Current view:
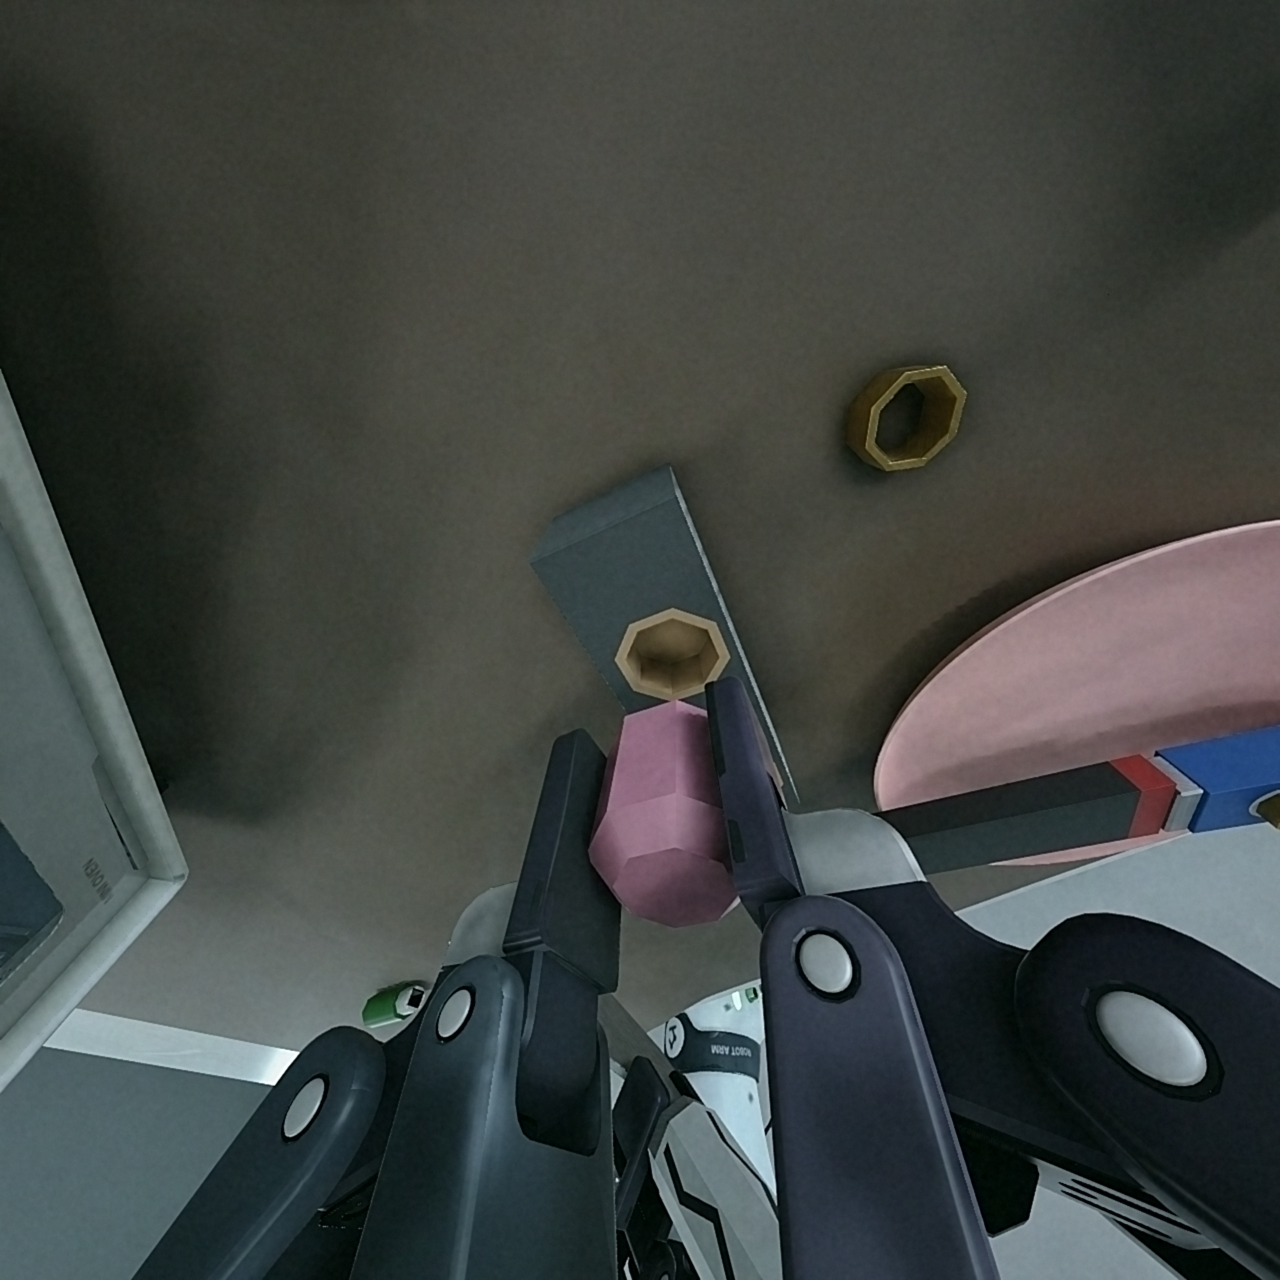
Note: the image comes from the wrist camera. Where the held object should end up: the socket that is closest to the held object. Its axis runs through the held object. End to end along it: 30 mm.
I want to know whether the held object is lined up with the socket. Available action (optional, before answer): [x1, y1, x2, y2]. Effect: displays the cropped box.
[370, 420, 950, 1000]
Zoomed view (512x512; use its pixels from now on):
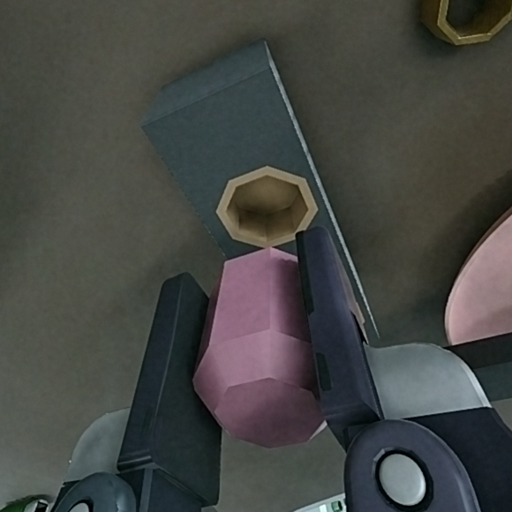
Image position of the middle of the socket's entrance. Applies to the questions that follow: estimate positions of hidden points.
(266,210)
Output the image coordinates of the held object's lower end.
(269,297)
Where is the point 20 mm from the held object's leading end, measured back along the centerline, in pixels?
(269,366)
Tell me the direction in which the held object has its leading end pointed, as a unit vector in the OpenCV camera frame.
[0.08, -0.43, 0.90]
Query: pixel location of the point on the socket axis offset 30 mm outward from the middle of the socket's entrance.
(271,267)
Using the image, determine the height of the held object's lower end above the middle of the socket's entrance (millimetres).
50
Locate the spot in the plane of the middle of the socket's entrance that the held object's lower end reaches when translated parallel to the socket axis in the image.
(262,188)
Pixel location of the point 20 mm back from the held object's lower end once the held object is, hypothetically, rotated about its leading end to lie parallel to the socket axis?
(275,375)
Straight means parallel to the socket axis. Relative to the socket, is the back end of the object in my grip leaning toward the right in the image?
No
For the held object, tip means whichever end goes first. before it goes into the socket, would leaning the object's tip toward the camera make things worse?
no
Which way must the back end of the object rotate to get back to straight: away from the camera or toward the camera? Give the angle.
Away from the camera, 9°
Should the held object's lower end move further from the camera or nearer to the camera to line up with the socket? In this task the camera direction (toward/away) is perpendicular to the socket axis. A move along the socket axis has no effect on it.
further
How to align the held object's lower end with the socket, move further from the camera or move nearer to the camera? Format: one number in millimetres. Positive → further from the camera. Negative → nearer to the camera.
10
